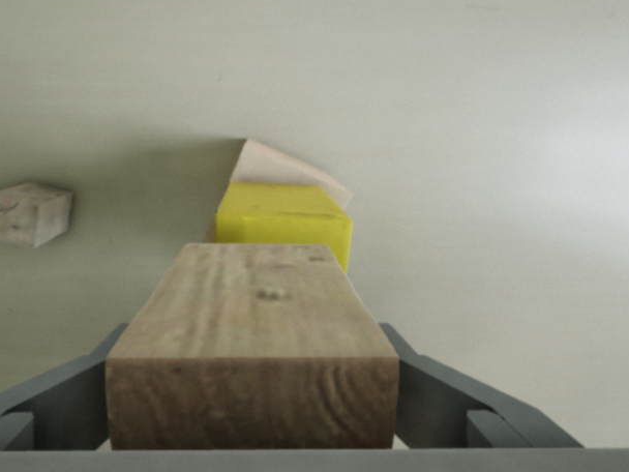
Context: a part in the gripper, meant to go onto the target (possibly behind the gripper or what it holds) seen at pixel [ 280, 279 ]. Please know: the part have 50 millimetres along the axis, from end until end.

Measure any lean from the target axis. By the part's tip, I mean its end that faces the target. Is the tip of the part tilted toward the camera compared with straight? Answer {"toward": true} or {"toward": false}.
{"toward": false}

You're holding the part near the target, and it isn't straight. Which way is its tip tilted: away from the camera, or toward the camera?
away

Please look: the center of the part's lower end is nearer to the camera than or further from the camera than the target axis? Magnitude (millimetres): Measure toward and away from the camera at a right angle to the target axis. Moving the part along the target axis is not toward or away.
Nearer, 3.5 mm

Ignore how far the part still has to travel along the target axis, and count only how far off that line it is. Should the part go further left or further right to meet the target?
right

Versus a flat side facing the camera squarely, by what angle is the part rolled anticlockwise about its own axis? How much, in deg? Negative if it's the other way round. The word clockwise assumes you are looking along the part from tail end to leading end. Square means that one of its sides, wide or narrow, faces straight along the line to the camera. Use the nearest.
1

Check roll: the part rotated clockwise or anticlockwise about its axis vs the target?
Anticlockwise

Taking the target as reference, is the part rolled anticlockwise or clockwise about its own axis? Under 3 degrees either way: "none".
none

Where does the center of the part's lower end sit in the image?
(256, 308)

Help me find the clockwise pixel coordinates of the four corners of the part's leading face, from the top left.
(186, 242), (326, 242), (321, 369), (189, 369)

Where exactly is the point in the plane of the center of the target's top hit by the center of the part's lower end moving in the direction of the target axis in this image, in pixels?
(256, 274)

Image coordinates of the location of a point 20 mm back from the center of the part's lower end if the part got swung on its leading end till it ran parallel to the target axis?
(255, 355)
